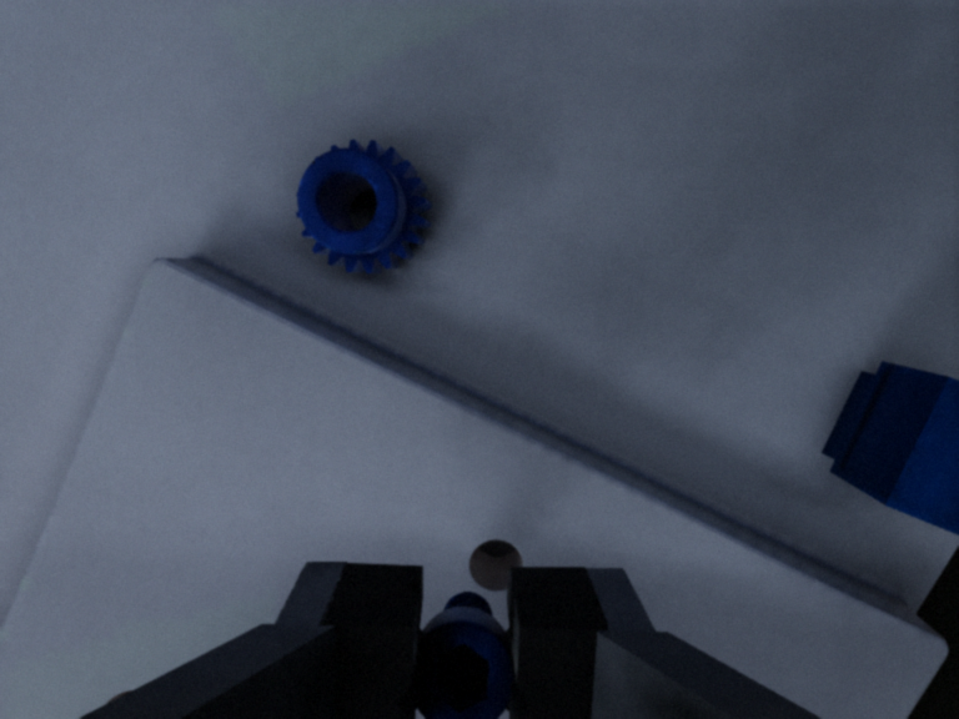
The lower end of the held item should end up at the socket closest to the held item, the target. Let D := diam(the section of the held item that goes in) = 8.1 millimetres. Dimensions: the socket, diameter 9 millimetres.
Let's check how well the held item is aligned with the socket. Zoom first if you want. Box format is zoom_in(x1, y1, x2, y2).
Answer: zoom_in(300, 439, 580, 719)
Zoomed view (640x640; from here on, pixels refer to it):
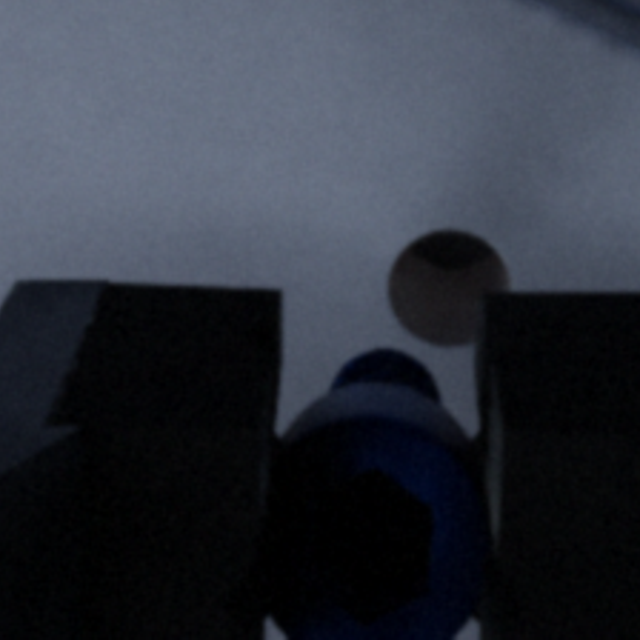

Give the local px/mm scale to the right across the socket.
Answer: 13.3

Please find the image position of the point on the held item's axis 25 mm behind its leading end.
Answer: [373, 524]

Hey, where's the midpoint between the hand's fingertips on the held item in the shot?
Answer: [376, 392]

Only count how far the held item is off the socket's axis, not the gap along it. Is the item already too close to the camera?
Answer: No

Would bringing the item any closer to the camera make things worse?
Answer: No

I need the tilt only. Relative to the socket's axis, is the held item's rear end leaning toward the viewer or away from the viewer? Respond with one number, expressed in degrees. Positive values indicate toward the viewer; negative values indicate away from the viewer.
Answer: +15

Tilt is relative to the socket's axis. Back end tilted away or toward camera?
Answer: toward

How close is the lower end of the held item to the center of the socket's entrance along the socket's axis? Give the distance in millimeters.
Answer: 11 mm

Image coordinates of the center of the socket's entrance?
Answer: [449, 289]

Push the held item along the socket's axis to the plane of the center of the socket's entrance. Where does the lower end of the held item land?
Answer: [393, 333]

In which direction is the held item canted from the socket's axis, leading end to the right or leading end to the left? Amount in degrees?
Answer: left, 1 degree

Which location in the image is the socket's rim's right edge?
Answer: [510, 294]

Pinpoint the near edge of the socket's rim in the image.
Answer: [454, 231]

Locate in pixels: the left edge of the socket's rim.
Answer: [389, 284]

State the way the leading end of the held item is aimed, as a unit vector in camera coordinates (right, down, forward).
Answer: [0.01, 0.13, 0.99]

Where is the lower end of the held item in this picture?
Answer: [384, 406]
